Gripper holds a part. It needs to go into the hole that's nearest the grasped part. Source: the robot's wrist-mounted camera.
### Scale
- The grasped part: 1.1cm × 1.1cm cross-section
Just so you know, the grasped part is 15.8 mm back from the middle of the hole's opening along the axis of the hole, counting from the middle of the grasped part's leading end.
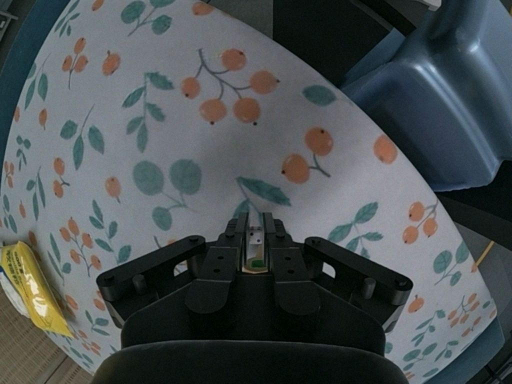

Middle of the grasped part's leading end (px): (255, 242)
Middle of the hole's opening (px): (259, 263)
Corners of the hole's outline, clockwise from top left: (252, 260), (267, 259), (266, 267), (250, 267)
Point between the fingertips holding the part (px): (255, 228)
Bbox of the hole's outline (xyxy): [250, 259, 267, 267]
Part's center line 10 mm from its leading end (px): (255, 229)
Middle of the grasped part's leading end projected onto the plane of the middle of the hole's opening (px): (257, 260)
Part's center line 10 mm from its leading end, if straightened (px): (254, 229)
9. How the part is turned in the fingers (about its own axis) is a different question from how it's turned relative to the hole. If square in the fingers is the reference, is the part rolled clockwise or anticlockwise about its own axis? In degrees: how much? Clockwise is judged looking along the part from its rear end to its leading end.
Hard to tell from this view: somewhere between 8° clockwise and 24° anticlockwise. A closer look or another angle would help.
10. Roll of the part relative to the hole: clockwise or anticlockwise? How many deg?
Can't tell exactly from this view: probably between 7° clockwise and 25° anticlockwise. I'd look again from closer, or from another side.
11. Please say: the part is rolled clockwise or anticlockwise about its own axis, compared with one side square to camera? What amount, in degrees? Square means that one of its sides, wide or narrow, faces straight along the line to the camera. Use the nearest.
Hard to tell from this view: probably between 17° clockwise and 15° anticlockwise. I'd look again from closer, or from another side.
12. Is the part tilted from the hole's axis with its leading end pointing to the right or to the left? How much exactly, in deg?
5° left
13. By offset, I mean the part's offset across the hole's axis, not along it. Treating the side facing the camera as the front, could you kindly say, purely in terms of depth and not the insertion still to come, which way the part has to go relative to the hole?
Toward the front
